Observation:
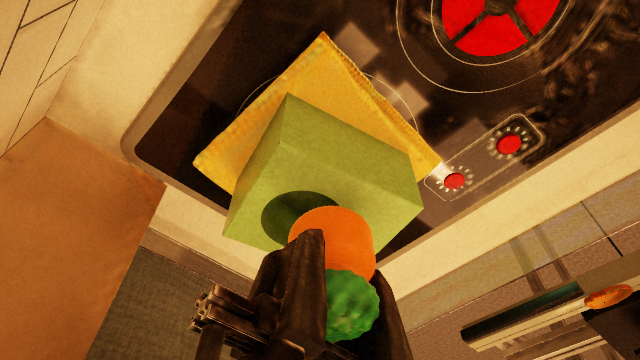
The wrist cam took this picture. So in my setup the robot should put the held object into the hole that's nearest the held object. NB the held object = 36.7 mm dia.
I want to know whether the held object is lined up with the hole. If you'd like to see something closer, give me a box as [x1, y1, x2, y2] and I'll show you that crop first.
[200, 60, 500, 360]
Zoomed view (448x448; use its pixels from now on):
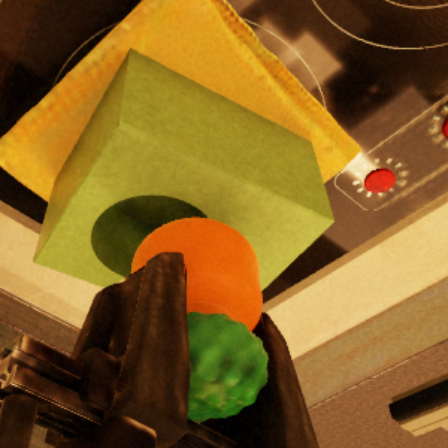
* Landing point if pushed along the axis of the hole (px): (194, 230)
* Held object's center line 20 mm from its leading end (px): (196, 310)
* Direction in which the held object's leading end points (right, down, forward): [0.00, -0.63, 0.78]
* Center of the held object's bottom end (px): (194, 256)
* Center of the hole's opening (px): (154, 242)

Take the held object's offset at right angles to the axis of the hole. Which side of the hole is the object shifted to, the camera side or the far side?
The camera side, 5.9 mm.

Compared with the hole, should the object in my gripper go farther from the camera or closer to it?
It should go farther from the camera.
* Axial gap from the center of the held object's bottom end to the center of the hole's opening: 0.0111 m
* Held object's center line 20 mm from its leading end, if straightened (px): (195, 311)
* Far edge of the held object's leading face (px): (192, 293)
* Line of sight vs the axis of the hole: 46°
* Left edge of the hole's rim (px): (90, 241)

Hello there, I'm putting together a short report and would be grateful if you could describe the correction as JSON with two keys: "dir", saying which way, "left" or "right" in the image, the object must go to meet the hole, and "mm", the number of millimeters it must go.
{"dir": "left", "mm": 12.6}
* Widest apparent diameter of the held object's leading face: 113 px
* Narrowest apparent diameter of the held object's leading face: 78 px
